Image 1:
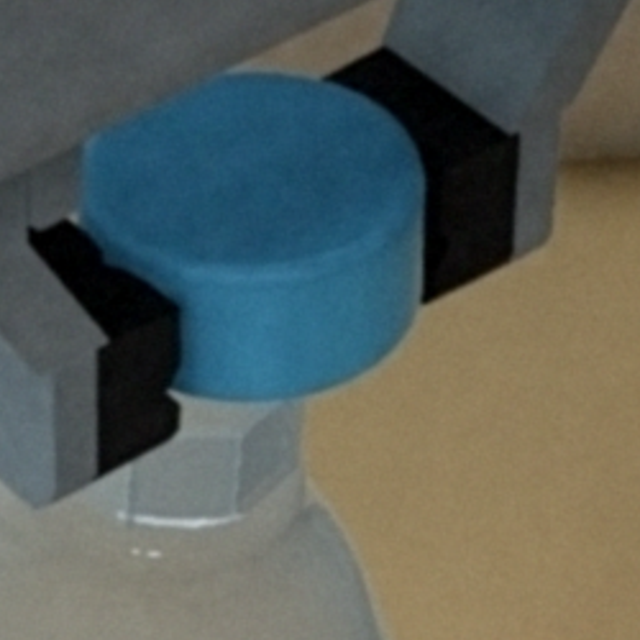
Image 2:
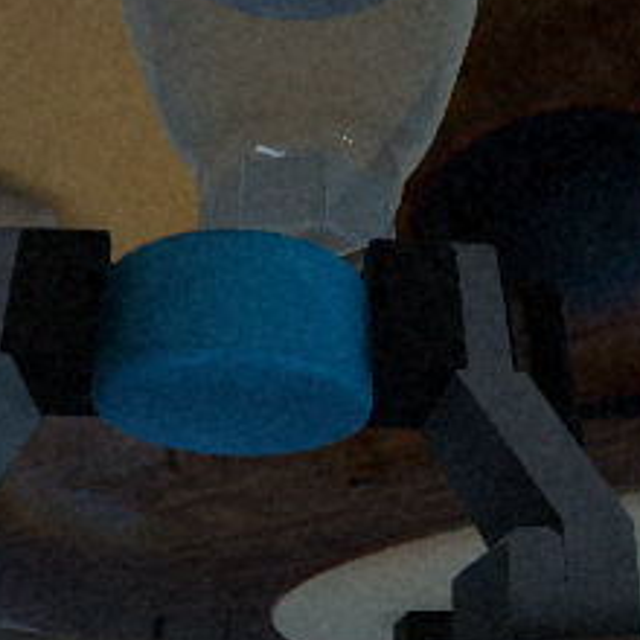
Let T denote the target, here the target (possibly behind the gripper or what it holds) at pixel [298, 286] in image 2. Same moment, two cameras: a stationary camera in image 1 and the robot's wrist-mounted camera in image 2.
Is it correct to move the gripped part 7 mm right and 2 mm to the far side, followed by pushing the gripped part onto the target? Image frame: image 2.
Not yet. Tilt the gripped part's back end 7° to the near side, pivoting on its leading end. Then make that move, and slide it straight on.
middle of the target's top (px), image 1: x=170, y=346
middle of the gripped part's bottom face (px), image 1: x=250, y=300
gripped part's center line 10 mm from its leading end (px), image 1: x=249, y=211
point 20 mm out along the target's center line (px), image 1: x=184, y=179
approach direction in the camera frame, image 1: [-0.06, 0.68, 0.74]
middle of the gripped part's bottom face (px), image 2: x=236, y=295
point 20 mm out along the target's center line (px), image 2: x=296, y=437
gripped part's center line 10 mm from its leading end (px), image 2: x=232, y=374
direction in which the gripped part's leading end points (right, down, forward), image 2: [0.05, -0.89, 0.46]
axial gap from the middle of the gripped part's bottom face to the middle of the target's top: 3 mm
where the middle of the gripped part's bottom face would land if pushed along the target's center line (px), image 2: x=237, y=273
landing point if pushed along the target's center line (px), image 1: x=247, y=327
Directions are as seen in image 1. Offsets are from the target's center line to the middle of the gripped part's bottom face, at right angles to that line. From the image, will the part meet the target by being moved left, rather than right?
Yes
